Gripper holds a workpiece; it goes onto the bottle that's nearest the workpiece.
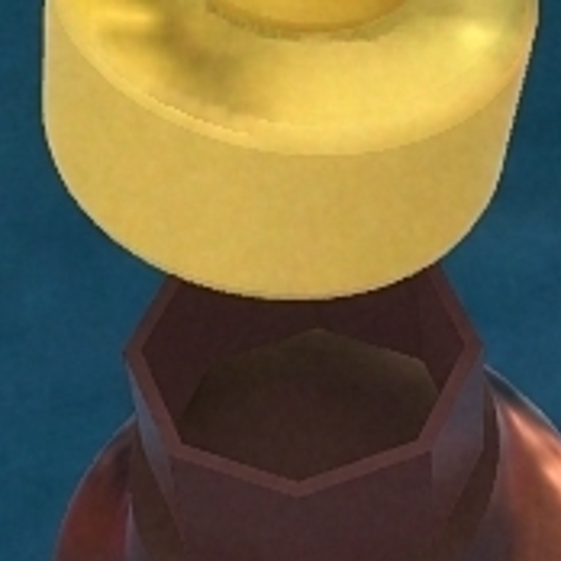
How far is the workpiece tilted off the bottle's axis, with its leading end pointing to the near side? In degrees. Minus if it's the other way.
1

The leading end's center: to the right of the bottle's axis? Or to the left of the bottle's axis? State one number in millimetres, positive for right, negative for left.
-0.5

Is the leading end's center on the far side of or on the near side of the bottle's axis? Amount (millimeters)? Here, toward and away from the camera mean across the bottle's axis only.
far side, 5.7 mm

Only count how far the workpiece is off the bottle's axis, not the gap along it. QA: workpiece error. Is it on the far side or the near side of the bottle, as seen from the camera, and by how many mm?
Far side, 5.7 mm

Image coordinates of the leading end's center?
(274, 134)

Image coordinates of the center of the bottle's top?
(304, 345)

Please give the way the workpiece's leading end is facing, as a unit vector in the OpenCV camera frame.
[-0.13, 0.53, 0.84]

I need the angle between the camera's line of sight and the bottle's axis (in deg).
38 degrees

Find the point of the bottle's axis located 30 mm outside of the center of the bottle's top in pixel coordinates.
(275, 91)

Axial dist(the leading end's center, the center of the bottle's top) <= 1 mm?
no

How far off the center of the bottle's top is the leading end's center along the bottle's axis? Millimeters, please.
19.4 mm

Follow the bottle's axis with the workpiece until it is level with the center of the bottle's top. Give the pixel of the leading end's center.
(292, 292)
